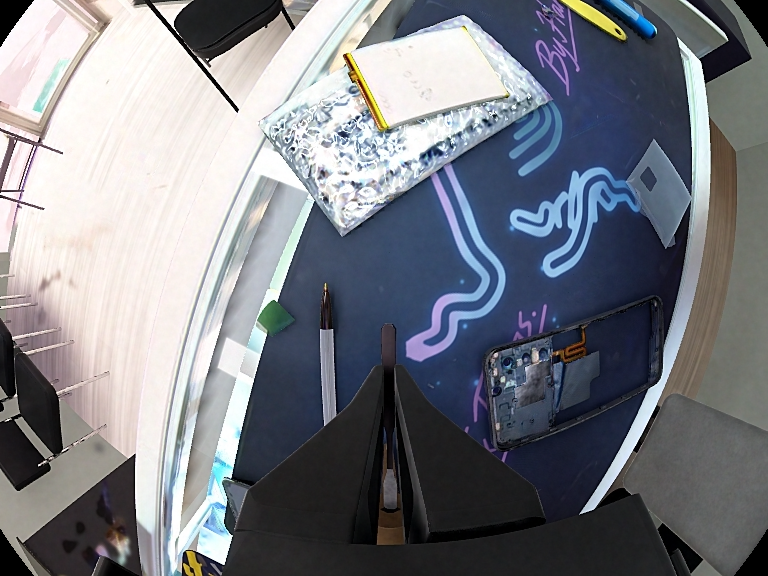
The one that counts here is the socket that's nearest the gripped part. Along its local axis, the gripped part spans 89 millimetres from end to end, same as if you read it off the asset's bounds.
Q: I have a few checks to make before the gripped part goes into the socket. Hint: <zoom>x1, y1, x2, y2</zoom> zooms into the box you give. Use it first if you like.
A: <zoom>340, 450, 440, 550</zoom>
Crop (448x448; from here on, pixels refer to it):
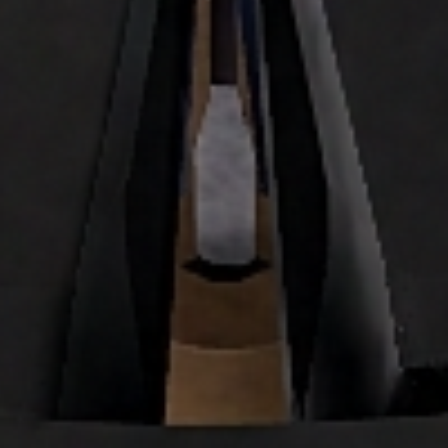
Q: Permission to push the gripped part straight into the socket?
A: Yes. It's lined up and straight, so slide it straight in.
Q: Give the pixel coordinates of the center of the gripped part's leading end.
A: [225, 263]
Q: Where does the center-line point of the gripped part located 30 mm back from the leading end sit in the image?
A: [224, 44]
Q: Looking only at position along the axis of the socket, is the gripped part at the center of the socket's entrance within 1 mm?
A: Yes
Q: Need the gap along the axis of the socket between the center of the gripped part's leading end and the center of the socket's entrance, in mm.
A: 0.1 mm
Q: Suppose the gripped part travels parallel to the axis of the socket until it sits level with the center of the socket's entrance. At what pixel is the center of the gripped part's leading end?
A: [225, 264]
